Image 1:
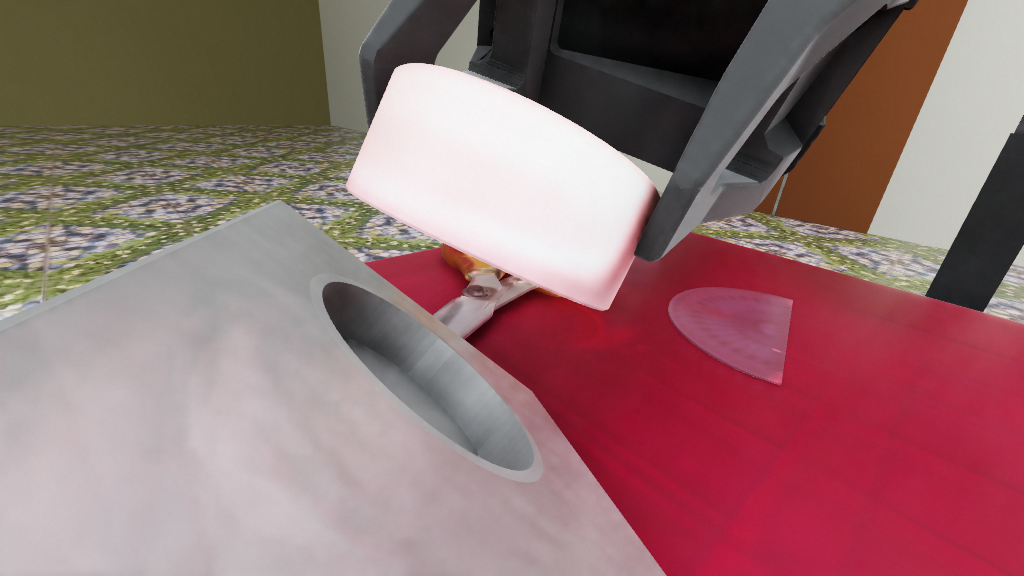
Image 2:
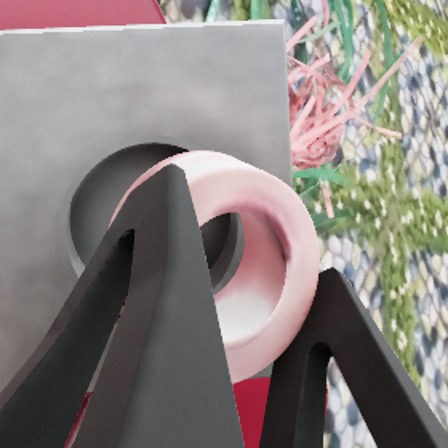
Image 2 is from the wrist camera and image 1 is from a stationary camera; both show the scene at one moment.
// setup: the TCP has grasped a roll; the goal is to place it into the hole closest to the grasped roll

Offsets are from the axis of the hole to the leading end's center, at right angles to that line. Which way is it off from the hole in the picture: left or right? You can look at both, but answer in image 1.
Left
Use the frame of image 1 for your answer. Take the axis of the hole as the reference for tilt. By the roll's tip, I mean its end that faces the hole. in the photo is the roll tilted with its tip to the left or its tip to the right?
right
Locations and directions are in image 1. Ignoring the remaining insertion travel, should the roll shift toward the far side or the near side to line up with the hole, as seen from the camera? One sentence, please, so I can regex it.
It should shift toward the far side.
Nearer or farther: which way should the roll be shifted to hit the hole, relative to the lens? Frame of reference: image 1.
Farther
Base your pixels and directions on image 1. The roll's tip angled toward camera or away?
away
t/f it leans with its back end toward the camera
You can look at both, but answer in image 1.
true
